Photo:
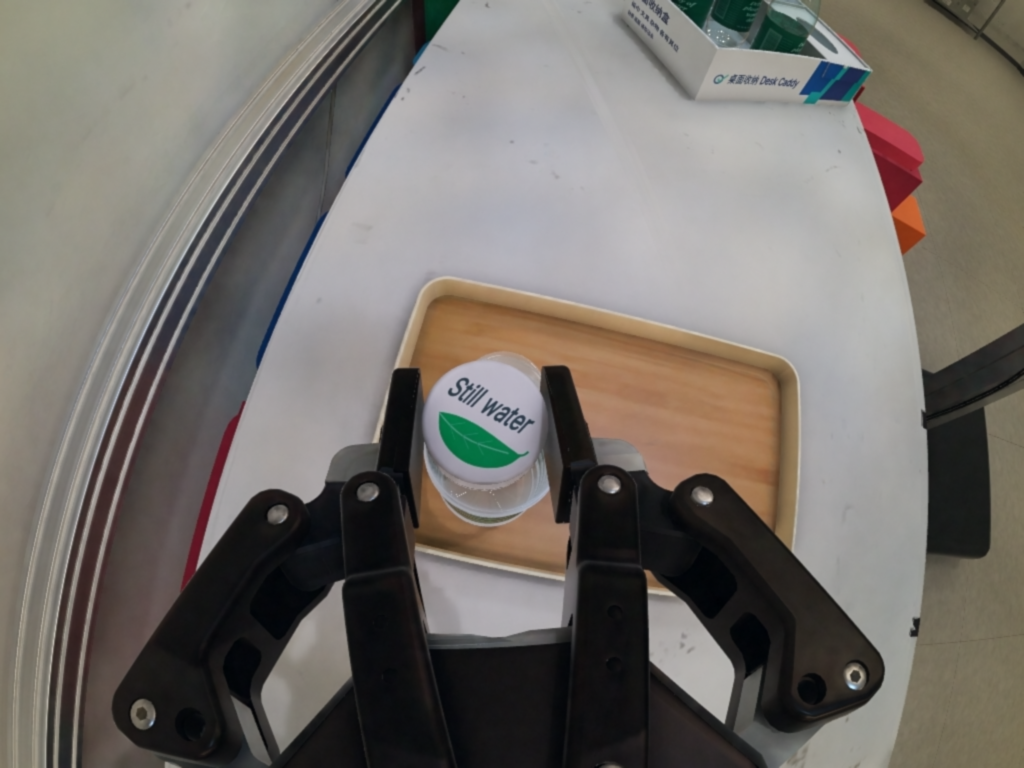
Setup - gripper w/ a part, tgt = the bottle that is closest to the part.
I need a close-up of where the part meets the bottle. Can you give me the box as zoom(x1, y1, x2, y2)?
zoom(310, 270, 620, 580)
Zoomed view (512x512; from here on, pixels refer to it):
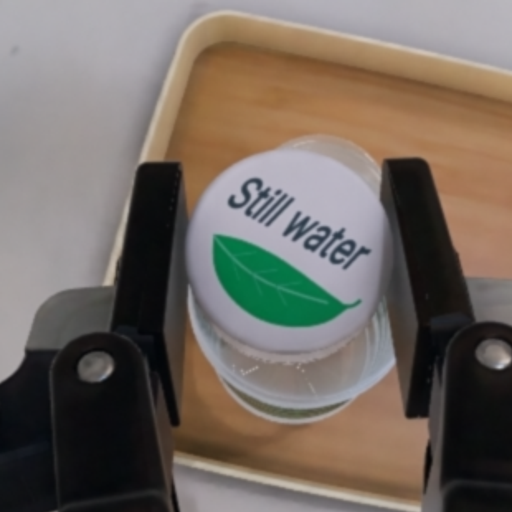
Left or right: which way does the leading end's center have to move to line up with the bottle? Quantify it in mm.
3.9 mm right
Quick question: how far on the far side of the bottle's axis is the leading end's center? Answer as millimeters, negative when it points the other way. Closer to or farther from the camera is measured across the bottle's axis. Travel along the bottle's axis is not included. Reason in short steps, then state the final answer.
Leading end at [287, 266], bottle at [320, 198]
Gap along the axis ≈ 5.6 mm
Pushed straight on, it lands at [287, 274]
Its miss has a component of 79.7 px to the near side
Scale that way ≈ 5.44 px/mm
Offset = 79.7 / 5.44 = 14.7 mm
=> -14.7
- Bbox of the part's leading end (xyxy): [190, 172, 385, 364]
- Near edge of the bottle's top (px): [310, 267]
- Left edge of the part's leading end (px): [191, 251]
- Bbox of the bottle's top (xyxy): [249, 133, 391, 267]
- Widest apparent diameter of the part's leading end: 195 px
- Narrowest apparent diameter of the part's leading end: 191 px
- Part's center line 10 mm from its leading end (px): [288, 254]
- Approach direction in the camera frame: [-0.07, 0.33, 0.94]
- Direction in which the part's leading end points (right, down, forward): [-0.07, 0.27, 0.96]
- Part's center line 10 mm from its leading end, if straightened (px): [289, 250]
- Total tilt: 4°
